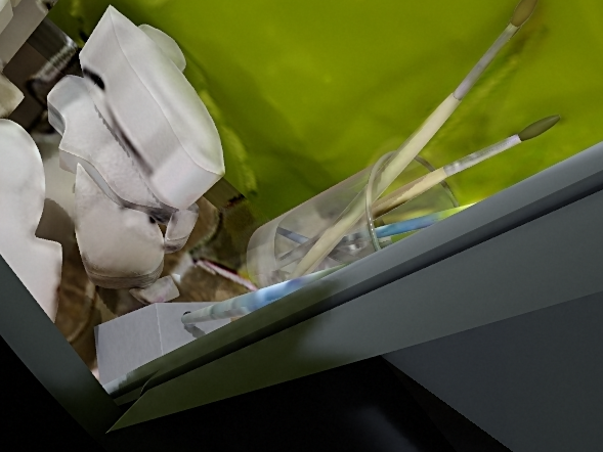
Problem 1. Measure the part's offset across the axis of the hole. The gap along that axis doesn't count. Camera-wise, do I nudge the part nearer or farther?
farther
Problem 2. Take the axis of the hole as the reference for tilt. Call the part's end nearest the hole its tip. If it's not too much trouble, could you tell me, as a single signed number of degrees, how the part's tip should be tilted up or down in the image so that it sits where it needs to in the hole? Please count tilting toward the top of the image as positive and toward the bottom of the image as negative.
-2°
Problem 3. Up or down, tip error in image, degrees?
Up 2°
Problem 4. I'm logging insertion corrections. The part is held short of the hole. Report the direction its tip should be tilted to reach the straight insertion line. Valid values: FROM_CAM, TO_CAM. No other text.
TO_CAM
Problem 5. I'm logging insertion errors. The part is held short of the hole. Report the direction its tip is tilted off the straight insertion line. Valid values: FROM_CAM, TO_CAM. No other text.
FROM_CAM
